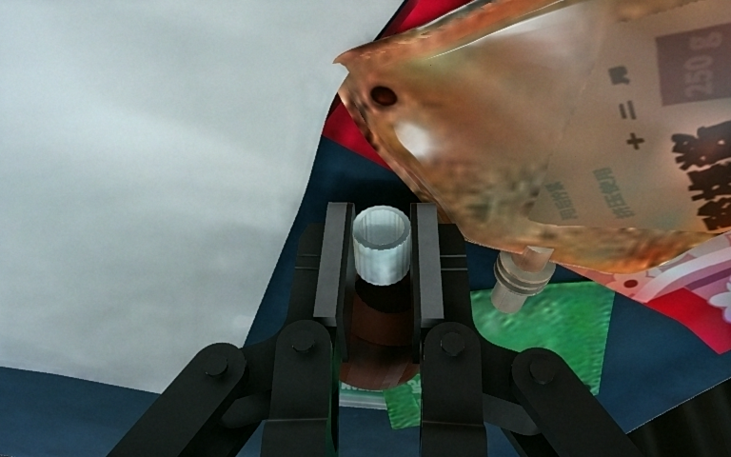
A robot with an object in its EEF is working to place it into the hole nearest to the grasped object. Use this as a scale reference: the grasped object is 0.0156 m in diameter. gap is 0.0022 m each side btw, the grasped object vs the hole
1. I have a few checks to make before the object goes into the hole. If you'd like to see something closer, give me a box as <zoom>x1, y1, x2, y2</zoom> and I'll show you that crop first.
<zoom>250, 210, 420, 380</zoom>
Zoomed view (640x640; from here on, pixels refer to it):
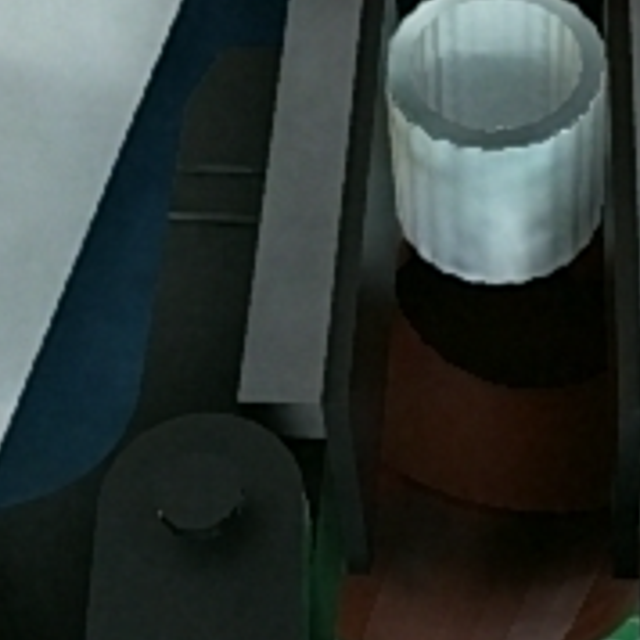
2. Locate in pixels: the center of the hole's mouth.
(519, 275)
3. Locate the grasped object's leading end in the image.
(499, 203)
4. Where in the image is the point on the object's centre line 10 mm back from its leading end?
(497, 120)
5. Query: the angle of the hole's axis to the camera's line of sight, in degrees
36
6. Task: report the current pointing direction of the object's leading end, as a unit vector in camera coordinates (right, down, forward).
[0.04, 0.64, 0.77]
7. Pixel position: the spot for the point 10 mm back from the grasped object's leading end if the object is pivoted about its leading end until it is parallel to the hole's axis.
(528, 123)
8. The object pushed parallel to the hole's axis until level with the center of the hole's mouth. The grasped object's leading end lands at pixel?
(485, 244)
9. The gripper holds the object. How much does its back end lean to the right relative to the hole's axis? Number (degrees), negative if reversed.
-12
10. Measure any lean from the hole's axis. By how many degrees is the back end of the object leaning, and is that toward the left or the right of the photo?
12°, toward the left.
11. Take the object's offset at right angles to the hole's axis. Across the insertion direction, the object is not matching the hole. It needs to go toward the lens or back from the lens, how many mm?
Toward the lens, 1.7 mm.
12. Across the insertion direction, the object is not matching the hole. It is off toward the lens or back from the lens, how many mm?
Back from the lens, 1.7 mm.
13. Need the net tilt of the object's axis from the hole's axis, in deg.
13
